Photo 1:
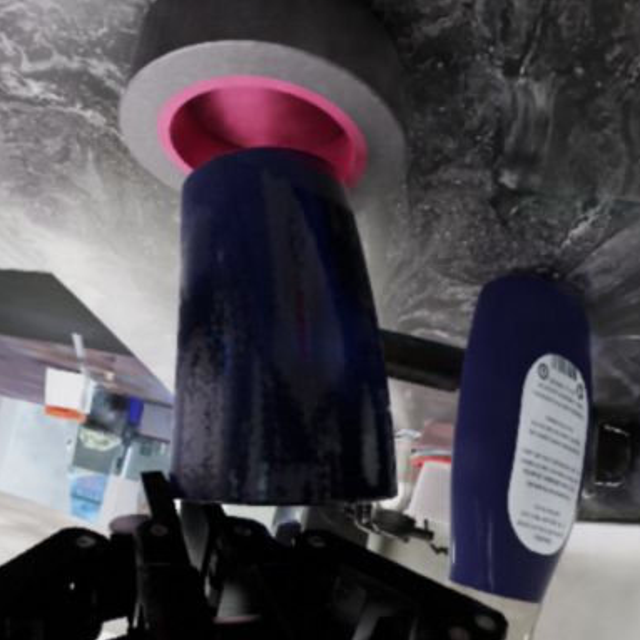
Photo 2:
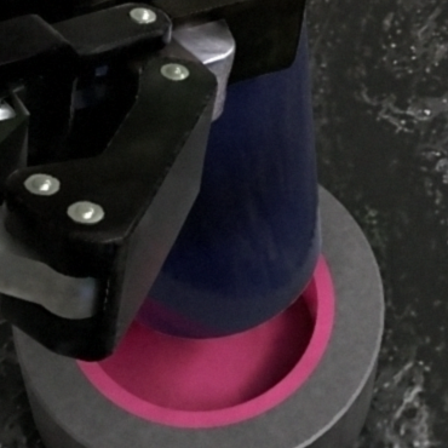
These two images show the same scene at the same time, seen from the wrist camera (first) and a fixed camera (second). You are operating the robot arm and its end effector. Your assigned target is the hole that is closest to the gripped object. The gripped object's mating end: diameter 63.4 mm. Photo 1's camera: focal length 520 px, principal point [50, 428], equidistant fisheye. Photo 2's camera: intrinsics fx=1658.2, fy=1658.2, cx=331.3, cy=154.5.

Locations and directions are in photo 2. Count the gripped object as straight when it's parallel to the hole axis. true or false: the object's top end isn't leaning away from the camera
false
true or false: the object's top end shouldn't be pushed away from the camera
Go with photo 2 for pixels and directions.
true
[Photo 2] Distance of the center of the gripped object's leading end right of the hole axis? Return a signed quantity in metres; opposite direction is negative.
0.005
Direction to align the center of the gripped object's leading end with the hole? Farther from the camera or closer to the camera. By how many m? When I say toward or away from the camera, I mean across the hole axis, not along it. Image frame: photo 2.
0.009 m closer
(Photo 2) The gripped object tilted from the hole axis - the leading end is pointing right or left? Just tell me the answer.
right
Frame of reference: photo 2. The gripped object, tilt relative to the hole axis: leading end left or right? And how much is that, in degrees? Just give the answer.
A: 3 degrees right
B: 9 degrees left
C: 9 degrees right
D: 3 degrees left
C
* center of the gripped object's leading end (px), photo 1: [262, 188]
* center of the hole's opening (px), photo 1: [261, 149]
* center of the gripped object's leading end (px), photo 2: [214, 254]
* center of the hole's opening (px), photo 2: [199, 301]
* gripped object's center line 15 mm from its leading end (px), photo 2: [205, 219]
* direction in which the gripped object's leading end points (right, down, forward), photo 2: [0.12, 0.67, 0.73]
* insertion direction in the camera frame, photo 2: [-0.05, 0.53, 0.84]
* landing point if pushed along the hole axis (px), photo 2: [215, 271]
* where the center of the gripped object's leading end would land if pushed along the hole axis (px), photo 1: [265, 166]
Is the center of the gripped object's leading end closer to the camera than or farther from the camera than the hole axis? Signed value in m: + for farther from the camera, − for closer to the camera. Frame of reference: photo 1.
0.010
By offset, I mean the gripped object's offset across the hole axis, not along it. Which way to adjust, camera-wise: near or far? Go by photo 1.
Near.
